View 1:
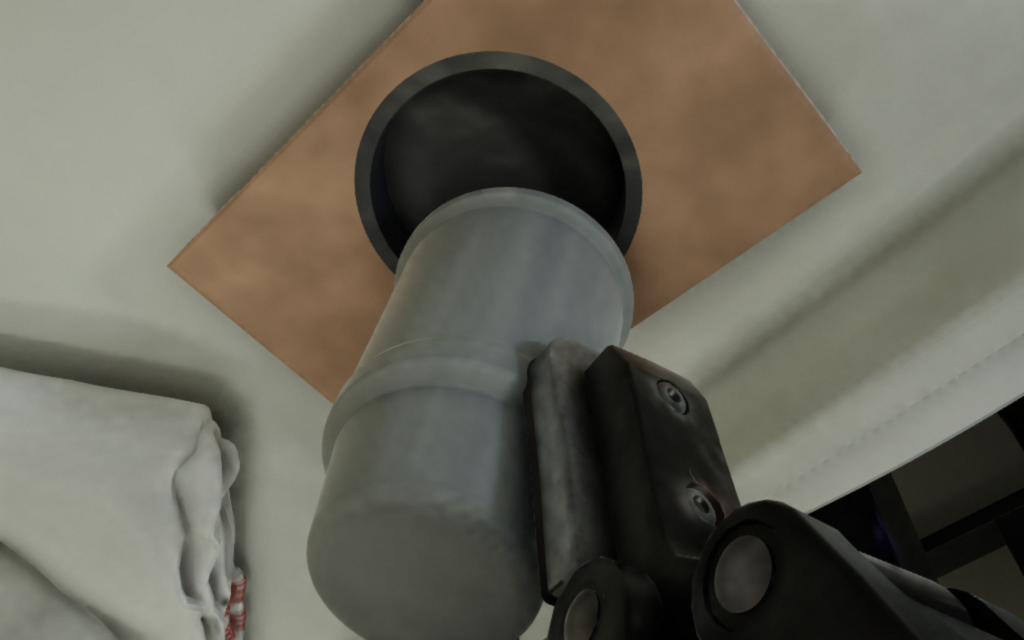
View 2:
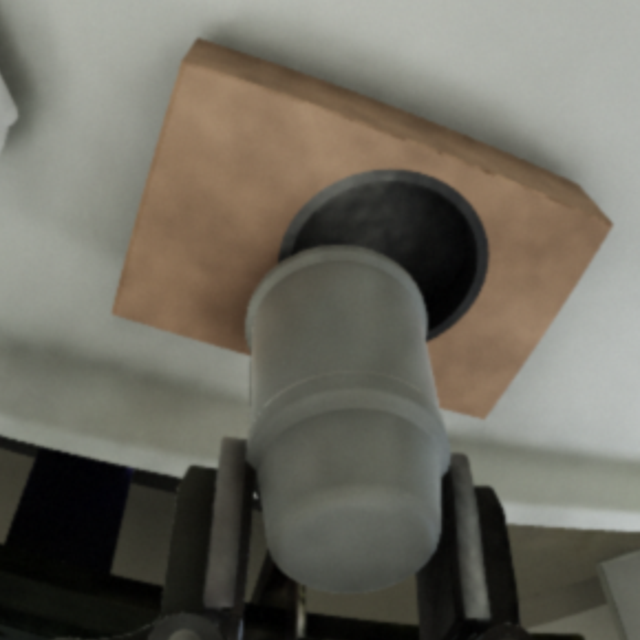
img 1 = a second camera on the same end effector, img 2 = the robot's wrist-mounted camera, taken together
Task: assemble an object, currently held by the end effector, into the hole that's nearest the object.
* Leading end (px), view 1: (513, 297)
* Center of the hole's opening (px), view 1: (496, 198)
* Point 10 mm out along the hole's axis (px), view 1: (490, 220)
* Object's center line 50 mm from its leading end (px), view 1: (459, 470)
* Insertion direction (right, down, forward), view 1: [0.09, -0.53, 0.84]
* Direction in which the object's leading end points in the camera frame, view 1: [0.15, -0.51, 0.85]
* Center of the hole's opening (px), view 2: (385, 268)
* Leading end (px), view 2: (336, 324)
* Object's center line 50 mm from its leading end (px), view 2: (348, 465)
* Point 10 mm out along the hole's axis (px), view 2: (390, 289)
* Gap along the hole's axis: 9 mm
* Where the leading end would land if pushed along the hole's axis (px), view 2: (334, 304)
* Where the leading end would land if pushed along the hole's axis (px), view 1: (518, 274)
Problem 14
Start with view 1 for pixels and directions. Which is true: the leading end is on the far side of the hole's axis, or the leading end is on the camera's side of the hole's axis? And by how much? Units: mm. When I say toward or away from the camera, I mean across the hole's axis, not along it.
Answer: Far side, 15 mm
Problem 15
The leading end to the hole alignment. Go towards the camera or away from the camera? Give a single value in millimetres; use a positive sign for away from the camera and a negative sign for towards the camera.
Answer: -15
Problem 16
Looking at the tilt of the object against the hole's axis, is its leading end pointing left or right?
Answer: Right
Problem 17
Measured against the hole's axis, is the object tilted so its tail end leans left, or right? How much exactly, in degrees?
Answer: Left, 4°
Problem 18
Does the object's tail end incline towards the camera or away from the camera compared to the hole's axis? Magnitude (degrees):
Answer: Towards, 1°
